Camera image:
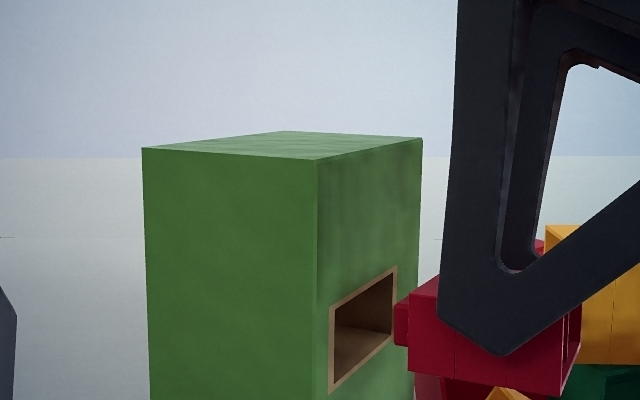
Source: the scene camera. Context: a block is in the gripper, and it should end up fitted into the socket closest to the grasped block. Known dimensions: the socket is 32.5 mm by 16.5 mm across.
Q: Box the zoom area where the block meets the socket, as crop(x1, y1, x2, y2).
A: crop(200, 20, 580, 400)
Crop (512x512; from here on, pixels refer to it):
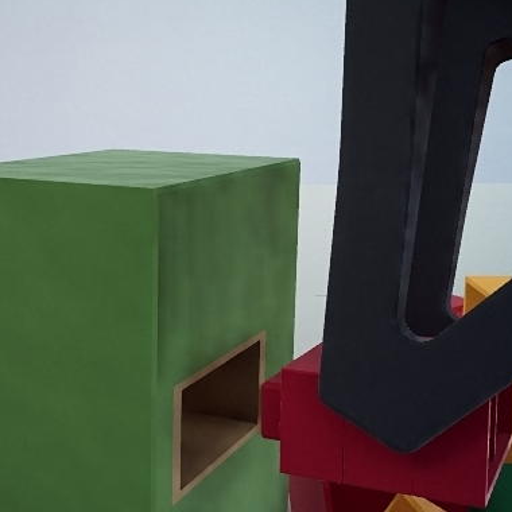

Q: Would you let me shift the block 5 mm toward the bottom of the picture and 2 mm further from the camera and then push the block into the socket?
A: No. Tilt the block's back end 2° toward the bottom of the picture, pivoting on its leading end. Turn it 3° anticlockwise, as seen from its back end. Then make that move, and slide it straight in.

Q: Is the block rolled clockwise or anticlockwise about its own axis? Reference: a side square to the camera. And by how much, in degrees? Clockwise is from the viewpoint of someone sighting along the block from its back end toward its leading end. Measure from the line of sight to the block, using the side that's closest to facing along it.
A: 16° anticlockwise

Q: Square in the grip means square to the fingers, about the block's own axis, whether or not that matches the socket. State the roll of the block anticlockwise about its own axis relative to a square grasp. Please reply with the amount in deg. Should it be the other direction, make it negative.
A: 7
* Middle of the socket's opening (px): (223, 409)
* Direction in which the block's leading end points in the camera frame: [-0.89, -0.05, 0.45]
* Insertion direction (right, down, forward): [-0.88, -0.09, 0.46]
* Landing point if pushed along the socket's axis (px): (222, 379)
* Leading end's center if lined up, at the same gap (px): (287, 421)
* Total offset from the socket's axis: 5 mm
